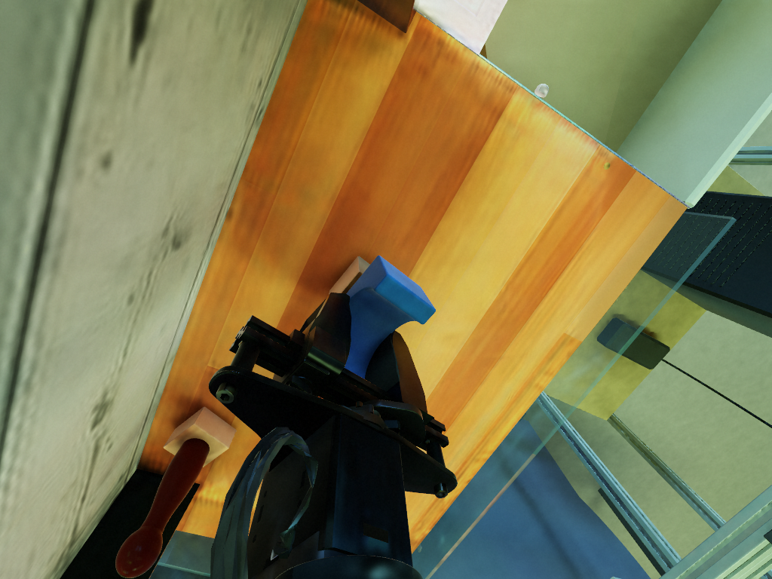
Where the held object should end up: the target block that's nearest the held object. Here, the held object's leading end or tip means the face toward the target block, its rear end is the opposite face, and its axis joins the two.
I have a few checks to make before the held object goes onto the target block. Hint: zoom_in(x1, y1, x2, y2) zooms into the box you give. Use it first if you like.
zoom_in(290, 220, 480, 410)
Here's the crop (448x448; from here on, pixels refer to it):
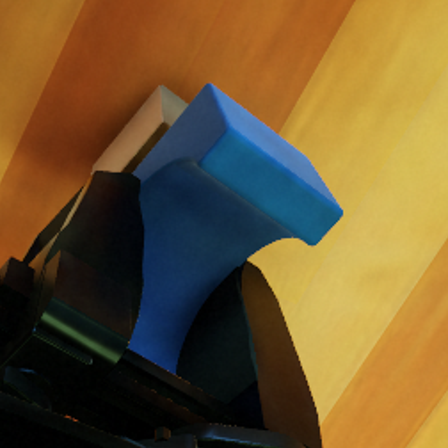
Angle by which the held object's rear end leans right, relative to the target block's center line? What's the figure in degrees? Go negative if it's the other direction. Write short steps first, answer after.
Leading end at (173, 220)
20 mm back along its center line: (185, 265)
If it were straight, that would be at (177, 264)
The difference has a component of 7.9 px right
At about 5.0 px/mm, that's 7.9 / 5.0 = 1.6 mm
Its rear end leans asin(1.6 / 20) = 5° that way, so its leading end points left
Answer: 5
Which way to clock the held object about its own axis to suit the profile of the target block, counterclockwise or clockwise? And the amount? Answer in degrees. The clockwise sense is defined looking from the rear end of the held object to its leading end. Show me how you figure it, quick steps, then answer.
Across its leading end, its midline runs from (93, 315) to (260, 119)
Matched to the target block, that would run from (93, 315) to (259, 119)
So it's rolled about 0°
Answer: 0°
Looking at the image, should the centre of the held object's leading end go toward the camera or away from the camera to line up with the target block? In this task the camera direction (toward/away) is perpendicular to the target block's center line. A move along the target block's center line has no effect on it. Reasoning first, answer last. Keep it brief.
Leading end at (173, 220), target block at (172, 205)
Gap along the axis ≈ 4.0 mm
Pushed straight on, it lands at (173, 213)
Its miss has a component of 8.2 px away from the camera
Scale that way ≈ 3.97 px/mm
Offset = 8.2 / 3.97 = 2.1 mm
Answer: toward
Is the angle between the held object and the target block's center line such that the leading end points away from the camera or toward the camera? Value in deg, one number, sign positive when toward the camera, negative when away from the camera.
2
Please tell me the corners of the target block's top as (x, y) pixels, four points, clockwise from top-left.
(162, 118), (262, 193), (181, 284), (80, 216)
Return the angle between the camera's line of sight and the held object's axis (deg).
28
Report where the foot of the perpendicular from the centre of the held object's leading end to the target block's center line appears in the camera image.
(172, 212)
